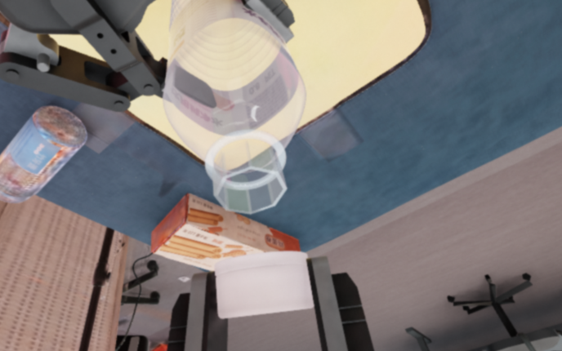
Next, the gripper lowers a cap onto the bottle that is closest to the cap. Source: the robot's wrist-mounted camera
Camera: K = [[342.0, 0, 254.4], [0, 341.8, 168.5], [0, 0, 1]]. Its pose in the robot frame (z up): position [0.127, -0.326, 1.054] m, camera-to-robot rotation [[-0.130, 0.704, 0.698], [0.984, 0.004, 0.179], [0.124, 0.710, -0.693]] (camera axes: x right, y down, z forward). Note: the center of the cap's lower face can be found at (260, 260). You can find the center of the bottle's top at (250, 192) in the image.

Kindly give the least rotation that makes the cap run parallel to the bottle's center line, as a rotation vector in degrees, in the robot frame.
[2, -21, 0]

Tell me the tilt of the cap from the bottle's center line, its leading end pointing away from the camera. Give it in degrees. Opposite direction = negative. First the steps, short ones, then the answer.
Leading end at (260, 260)
10 mm back along its center line: (264, 290)
If it were straight, that would be at (265, 287)
The difference has a component of 4.8 px away from the camera
At about 1.34 px/mm, that's 4.8 / 1.34 = 3.6 mm
Its tail end leans asin(3.6 / 10) = 21° that way, so its leading end points towards the camera
Answer: -21

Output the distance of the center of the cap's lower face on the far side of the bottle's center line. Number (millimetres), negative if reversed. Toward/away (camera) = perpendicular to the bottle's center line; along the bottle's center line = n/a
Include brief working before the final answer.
Leading end at (260, 260), bottle at (250, 192)
Gap along the axis ≈ 20.7 mm
Pushed straight on, it lands at (253, 212)
Its miss has a component of 20.1 px away from the camera
Scale that way ≈ 1.67 px/mm
Offset = 20.1 / 1.67 = 12.0 mm
Answer: 12.0

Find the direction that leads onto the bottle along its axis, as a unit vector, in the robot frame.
[0.00, 0.00, -1.00]

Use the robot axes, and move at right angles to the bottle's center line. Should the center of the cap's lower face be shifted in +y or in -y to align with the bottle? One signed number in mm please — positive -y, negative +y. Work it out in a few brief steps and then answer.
Move right ≈ 0.1 mm, along [-0.22, 0.98, 0.00]
Move away from the camera ≈ -12.1 mm, along [0.98, 0.22, 0.00]
y: 0.1 × 0.98 + -12.1 × 0.22 = -2.6 mm
Answer: 2.6

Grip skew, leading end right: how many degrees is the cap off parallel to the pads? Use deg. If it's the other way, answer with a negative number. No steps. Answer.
0

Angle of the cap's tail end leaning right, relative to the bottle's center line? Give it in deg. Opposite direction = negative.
-2

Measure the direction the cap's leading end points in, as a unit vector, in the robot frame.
[-0.36, -0.04, -0.93]

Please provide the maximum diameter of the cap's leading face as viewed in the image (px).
93

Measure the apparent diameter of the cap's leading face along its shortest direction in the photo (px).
14

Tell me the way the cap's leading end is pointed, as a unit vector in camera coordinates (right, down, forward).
[-0.11, -0.91, 0.39]

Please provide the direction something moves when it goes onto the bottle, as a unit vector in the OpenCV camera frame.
[-0.12, -0.71, 0.69]

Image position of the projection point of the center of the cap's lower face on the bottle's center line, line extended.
(258, 241)
